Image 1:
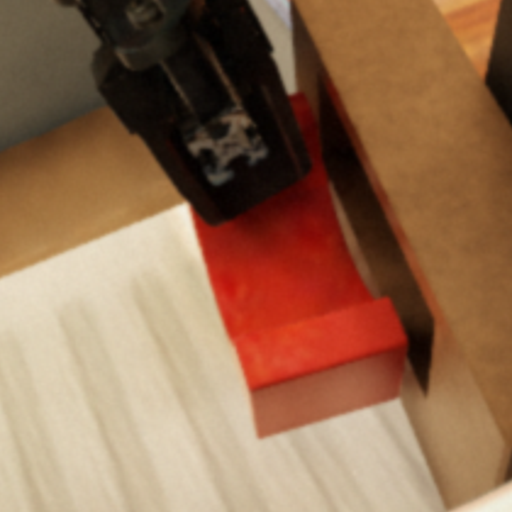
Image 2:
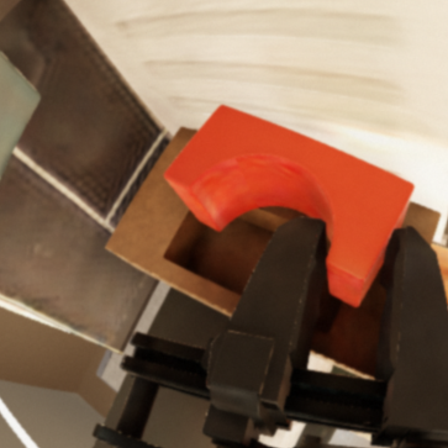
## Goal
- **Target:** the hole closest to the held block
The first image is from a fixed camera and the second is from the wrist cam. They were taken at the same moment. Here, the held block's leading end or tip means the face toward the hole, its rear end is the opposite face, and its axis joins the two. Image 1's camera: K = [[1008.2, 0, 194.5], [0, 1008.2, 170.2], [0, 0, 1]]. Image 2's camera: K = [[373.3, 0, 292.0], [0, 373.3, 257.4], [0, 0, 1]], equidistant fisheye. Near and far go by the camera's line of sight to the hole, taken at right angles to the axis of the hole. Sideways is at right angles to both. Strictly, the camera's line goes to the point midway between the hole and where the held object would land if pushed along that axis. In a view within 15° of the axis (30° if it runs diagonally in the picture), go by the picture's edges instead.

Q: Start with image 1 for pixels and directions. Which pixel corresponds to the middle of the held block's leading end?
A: x=350, y=240
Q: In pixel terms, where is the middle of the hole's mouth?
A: x=369, y=227
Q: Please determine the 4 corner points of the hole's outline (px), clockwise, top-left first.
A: x=316, y=67, x=435, y=321, x=427, y=402, x=321, y=159
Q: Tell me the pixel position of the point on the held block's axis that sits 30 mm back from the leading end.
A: x=211, y=280
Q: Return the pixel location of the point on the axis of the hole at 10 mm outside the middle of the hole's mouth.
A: x=319, y=241
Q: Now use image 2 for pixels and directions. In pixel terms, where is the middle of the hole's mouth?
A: x=258, y=253
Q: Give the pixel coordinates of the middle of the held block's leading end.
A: x=294, y=225
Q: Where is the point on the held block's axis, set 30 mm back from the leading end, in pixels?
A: x=280, y=176
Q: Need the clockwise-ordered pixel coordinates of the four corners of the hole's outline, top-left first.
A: x=202, y=187, x=365, y=250, x=327, y=335, x=162, y=257
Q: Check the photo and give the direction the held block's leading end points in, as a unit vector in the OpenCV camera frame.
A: [0.12, 0.33, 0.94]
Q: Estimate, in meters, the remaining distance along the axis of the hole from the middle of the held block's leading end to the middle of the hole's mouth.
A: 0.0014 m
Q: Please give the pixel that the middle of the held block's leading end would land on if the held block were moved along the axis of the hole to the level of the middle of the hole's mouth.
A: x=295, y=227
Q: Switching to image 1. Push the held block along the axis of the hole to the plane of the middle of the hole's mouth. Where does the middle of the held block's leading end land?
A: x=357, y=238
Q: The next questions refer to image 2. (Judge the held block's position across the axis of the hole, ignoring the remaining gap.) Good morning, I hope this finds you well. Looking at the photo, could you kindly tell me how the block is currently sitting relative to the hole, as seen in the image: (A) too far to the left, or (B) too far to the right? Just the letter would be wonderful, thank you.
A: B
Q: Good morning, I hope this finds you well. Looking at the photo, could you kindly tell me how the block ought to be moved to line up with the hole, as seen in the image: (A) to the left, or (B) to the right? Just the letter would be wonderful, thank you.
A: A
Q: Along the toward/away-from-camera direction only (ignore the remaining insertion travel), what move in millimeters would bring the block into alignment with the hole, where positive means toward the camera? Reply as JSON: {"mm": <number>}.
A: {"mm": 3.6}
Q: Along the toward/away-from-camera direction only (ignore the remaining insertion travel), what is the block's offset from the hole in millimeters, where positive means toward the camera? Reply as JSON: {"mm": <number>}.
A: {"mm": -3.6}
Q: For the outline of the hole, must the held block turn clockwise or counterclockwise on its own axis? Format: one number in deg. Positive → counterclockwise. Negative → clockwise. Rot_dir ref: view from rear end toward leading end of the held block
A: 6.1
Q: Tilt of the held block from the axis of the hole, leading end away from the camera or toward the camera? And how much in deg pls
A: Toward, 0.4°
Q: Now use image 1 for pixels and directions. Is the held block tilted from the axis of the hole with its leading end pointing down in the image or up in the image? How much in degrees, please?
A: Up, 0.4°
